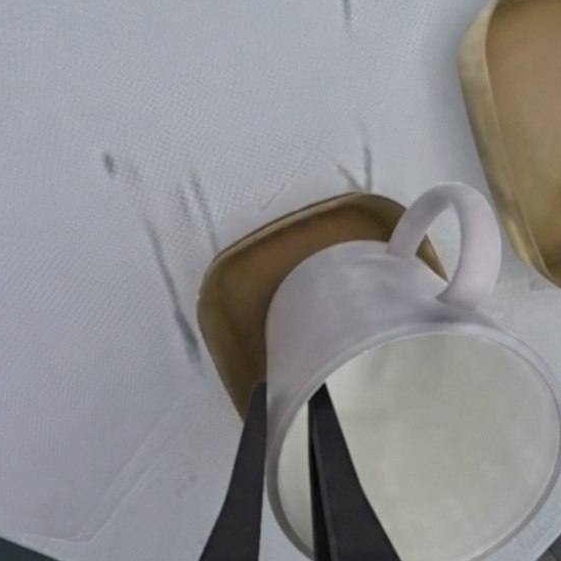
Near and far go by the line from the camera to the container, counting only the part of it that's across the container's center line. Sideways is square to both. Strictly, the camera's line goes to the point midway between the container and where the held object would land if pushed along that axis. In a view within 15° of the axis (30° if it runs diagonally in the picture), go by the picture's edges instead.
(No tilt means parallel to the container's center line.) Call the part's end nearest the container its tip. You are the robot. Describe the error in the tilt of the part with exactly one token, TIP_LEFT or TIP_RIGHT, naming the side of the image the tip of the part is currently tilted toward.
TIP_RIGHT
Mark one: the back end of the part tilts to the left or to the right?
left
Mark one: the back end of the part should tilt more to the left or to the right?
right
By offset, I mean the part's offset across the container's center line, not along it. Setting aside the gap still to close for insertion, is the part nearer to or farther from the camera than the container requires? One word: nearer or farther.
nearer
